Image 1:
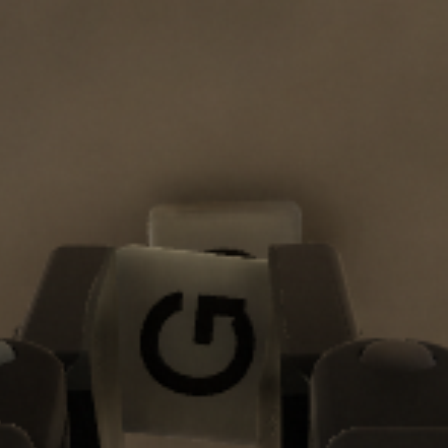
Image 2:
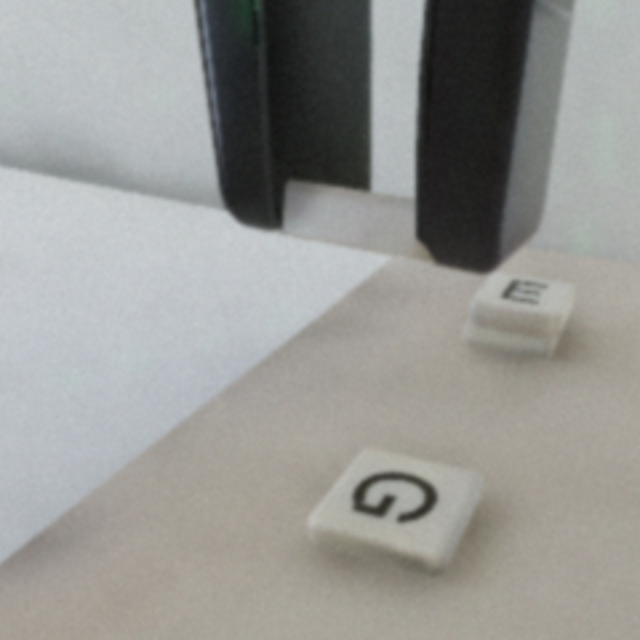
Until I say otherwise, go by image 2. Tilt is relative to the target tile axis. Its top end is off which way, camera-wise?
Away from the camera.
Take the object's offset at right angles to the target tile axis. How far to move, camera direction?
5.4 mm toward the camera.
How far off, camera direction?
5.4 mm too far from the camera.
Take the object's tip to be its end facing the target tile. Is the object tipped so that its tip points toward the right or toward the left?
Its tip points toward the left.
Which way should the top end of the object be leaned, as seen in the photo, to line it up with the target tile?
Left
